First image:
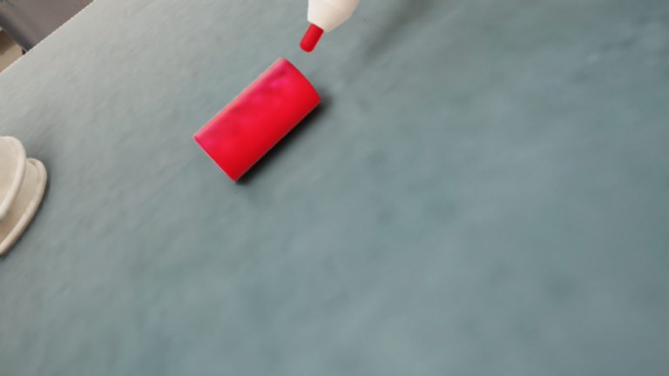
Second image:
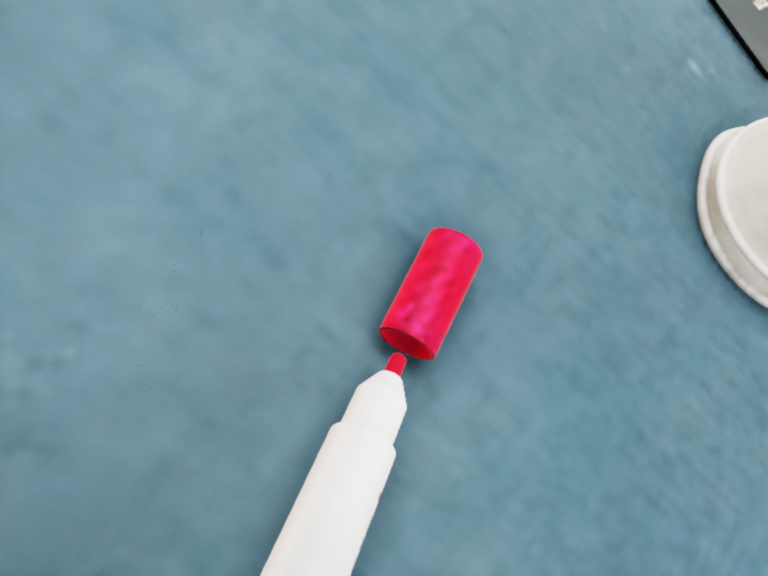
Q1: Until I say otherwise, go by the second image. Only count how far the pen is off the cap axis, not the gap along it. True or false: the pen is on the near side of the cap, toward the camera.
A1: True
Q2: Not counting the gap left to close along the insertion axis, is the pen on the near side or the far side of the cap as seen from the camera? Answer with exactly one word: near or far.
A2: near
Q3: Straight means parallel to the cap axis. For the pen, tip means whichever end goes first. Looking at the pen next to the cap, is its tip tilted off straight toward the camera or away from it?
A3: Its tip is tilted off away from the camera.
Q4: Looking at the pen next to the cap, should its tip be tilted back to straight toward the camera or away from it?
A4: Its tip should be tilted back toward the camera.
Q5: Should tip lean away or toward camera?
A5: toward
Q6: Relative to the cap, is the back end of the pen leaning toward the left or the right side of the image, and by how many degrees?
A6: Toward the right side, 2.7 degrees
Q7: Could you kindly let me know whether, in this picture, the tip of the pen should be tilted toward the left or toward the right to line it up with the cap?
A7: The tip should be tilted toward the right.
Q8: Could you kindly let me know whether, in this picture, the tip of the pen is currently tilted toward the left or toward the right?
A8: The tip is tilted toward the left.
